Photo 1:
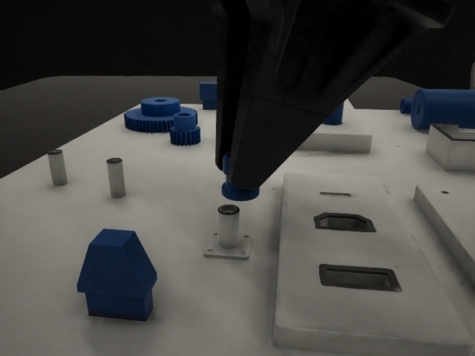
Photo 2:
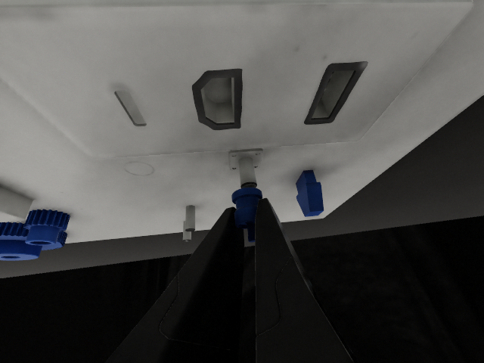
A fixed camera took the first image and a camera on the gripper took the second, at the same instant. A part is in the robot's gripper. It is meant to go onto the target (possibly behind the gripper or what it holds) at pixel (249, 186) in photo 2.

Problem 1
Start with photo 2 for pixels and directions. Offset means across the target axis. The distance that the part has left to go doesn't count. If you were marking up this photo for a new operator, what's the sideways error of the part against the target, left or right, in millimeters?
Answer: Left, 2 mm

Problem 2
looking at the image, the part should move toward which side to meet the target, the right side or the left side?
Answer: the right side

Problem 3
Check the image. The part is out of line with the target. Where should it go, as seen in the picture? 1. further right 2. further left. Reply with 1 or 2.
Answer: 1

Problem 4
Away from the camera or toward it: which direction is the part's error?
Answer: Toward the camera.

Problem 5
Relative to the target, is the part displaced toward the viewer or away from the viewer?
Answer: Toward the viewer

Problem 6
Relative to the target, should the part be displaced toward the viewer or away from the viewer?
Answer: Away from the viewer
